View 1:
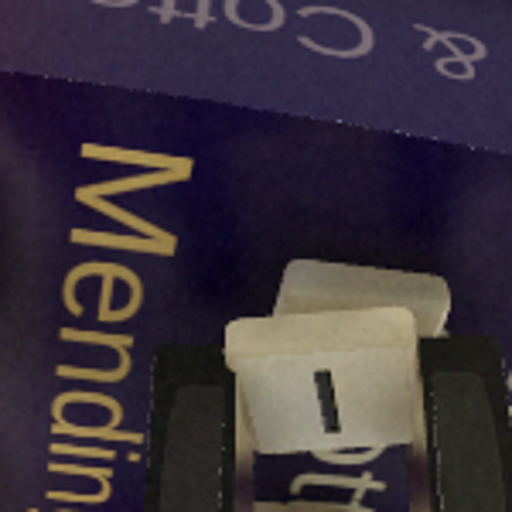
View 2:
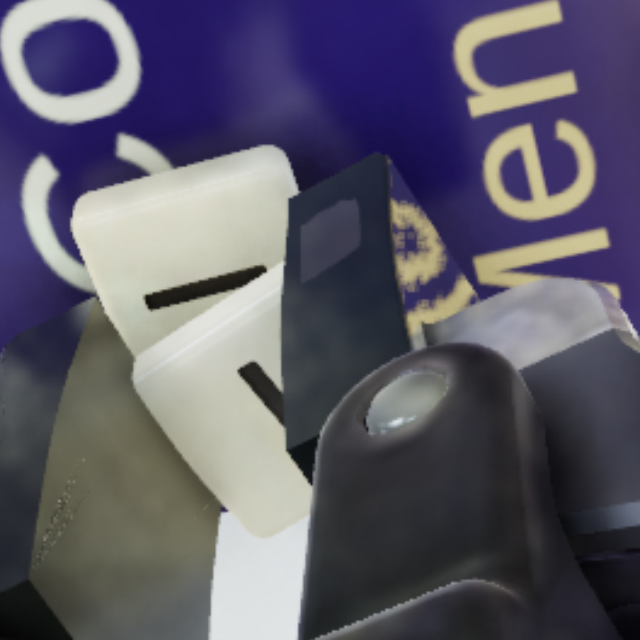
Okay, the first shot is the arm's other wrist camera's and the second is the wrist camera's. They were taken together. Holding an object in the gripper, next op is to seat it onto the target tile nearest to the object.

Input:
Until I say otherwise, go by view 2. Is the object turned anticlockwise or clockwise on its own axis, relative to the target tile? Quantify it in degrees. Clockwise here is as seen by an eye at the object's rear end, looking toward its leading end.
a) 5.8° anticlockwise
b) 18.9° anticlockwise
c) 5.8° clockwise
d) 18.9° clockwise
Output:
b
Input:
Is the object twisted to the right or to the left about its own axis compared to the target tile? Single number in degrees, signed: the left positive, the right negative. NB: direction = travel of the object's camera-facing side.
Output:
+18.9
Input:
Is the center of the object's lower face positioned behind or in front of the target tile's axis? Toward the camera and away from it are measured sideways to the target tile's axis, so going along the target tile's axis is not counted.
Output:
behind
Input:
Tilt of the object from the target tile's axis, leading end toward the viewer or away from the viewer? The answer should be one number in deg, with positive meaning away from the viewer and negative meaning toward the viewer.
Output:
+4.9
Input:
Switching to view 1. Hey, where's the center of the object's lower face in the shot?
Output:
(327, 369)
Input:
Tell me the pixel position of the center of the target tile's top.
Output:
(353, 350)
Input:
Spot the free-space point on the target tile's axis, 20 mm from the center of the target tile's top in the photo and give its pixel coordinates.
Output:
(369, 489)
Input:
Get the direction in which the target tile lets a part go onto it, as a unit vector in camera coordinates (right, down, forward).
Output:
[-0.09, -0.73, 0.68]
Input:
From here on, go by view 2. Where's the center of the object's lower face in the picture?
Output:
(284, 386)
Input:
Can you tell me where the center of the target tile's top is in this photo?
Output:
(206, 285)
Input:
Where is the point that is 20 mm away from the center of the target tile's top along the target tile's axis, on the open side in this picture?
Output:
(197, 424)
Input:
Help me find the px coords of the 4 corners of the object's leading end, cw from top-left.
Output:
(121, 364), (312, 240), (445, 408), (258, 520)
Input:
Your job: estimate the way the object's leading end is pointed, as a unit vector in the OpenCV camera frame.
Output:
[0.02, -0.42, 0.91]
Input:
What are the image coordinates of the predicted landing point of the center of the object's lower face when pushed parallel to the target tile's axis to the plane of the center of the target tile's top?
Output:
(283, 327)
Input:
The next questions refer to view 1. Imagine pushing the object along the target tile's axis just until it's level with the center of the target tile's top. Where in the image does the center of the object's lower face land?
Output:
(322, 310)
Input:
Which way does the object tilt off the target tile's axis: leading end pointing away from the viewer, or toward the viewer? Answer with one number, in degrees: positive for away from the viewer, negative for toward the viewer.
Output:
-3.6
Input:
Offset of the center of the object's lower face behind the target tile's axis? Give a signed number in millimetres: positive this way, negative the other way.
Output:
-7.3
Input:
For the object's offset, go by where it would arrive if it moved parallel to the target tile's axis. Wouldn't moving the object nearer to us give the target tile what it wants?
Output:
No
